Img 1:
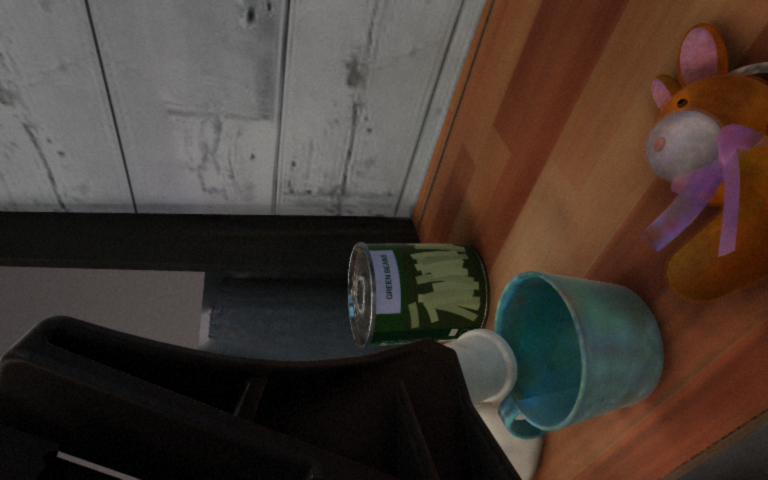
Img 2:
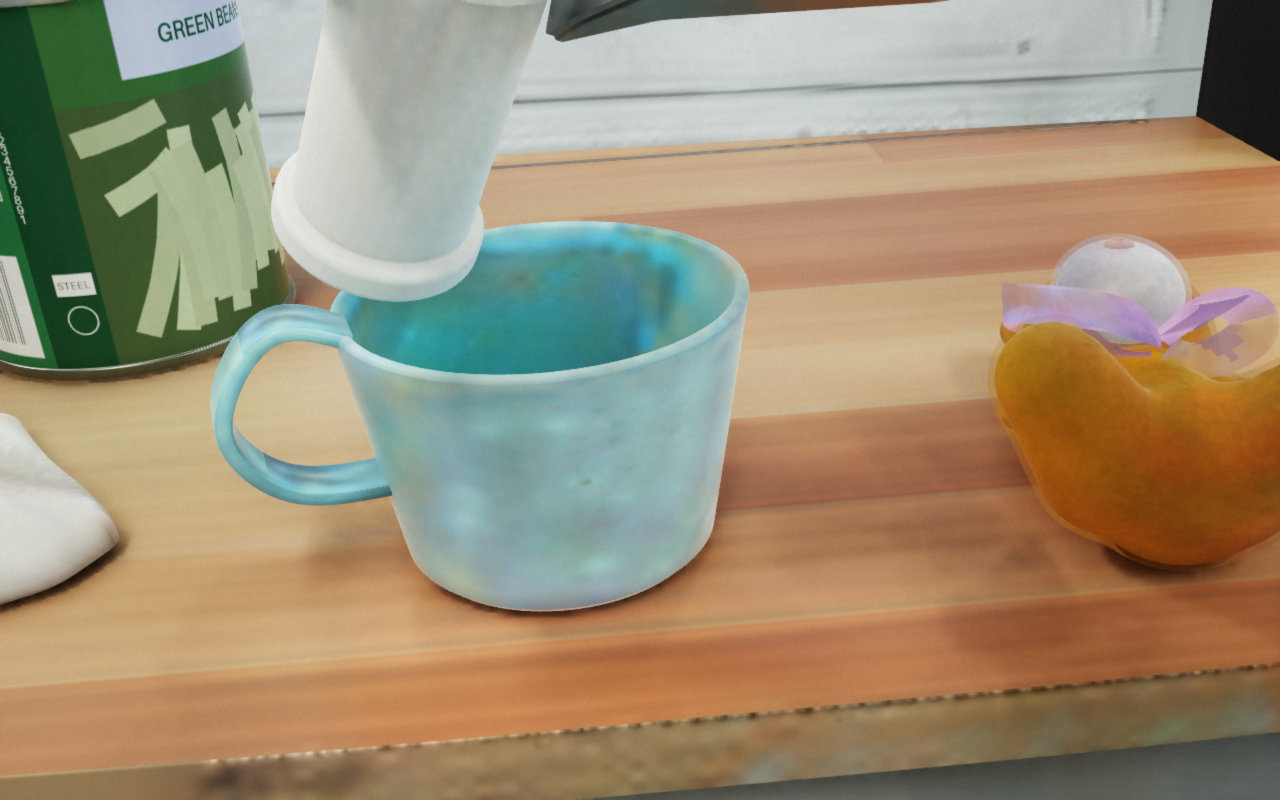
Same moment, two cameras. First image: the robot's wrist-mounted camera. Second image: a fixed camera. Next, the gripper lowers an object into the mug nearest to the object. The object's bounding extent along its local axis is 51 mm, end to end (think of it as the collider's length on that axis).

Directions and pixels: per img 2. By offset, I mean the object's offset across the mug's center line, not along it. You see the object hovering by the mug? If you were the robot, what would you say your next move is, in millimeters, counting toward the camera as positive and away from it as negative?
+10.1 mm
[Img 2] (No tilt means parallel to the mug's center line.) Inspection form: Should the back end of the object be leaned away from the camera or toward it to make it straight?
The back end should be leaned 26° away from the camera.
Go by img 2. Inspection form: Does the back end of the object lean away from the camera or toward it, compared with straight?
The back end leans 26° toward the camera.
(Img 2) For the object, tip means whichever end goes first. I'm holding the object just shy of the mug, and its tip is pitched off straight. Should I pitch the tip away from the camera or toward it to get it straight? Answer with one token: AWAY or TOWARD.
TOWARD
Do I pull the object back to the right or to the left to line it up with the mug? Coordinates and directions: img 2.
right
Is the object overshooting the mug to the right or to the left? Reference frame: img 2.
left
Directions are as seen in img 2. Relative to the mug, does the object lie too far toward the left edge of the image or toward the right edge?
It lies too far toward the left edge.
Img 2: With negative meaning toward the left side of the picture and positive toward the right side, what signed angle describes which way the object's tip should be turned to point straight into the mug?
+18°
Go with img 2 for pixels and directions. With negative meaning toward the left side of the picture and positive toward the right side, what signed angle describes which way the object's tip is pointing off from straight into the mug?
-18°
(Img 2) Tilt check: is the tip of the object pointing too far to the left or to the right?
left
